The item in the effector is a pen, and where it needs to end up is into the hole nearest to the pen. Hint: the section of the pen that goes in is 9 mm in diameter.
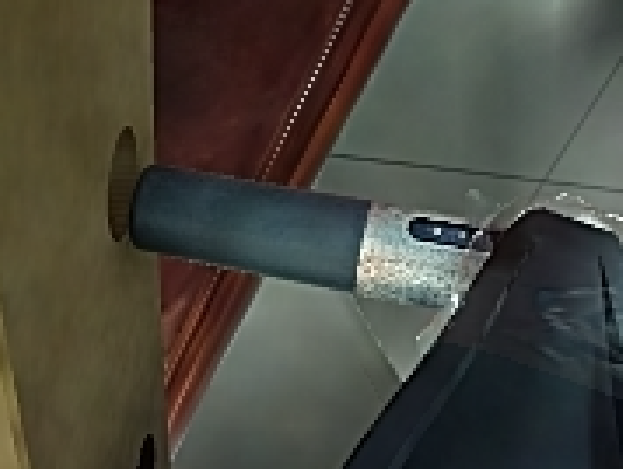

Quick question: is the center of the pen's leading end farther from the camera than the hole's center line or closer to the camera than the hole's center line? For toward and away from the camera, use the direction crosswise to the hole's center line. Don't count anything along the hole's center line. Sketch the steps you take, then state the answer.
Leading end at (140, 205), hole at (123, 183)
Gap along the axis ≈ 1.1 mm
Pushed straight in, it lands at (129, 204)
Its miss has a component of 8.5 px farther from the camera
Scale that way ≈ 2.43 px/mm
Offset = 8.5 / 2.43 = 3.5 mm
Answer: farther
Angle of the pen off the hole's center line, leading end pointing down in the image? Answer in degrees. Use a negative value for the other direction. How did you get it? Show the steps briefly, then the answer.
Leading end at (140, 205)
20 mm back along its center line: (340, 242)
If it were straight, that would be at (343, 225)
The difference has a component of 17.7 px down in the image
At about 10.44 px/mm, that's 17.7 / 10.44 = 1.7 mm
Its tail end leans asin(1.7 / 20) = 5° that way, so its leading end points up in the image
Answer: -5
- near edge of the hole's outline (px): (108, 181)
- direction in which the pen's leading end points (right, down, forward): [-0.98, -0.18, 0.04]
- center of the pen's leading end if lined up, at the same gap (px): (134, 185)
